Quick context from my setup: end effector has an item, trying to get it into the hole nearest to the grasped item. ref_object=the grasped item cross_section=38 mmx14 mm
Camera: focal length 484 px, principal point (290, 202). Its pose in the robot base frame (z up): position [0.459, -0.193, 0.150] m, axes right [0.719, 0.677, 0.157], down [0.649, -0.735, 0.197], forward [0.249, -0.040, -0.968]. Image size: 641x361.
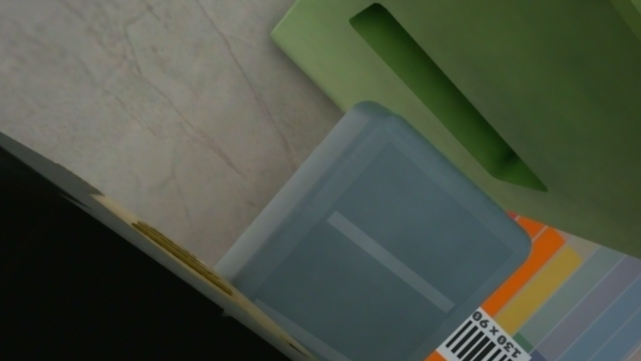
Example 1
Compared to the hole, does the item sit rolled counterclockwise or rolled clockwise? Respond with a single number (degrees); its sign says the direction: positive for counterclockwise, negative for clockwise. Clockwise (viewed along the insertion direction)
-5
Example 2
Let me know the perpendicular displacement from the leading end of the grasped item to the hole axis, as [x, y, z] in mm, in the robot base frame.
[-8.7, 0.0, -0.6]
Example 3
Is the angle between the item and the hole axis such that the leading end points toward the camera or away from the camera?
toward
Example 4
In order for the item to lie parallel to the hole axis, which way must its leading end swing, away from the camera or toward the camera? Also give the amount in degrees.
9° away
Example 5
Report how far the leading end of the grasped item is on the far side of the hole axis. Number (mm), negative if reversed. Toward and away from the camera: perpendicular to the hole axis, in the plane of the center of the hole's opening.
+3
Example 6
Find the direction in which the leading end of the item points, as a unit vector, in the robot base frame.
[-0.07, 0.99, 0.14]
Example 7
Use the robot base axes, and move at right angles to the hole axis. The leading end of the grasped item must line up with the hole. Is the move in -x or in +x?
-x
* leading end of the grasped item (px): (454, 168)
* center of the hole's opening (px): (445, 104)
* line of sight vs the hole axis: 72°
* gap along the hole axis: 6 mm
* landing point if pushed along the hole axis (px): (480, 140)
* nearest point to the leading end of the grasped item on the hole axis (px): (419, 132)
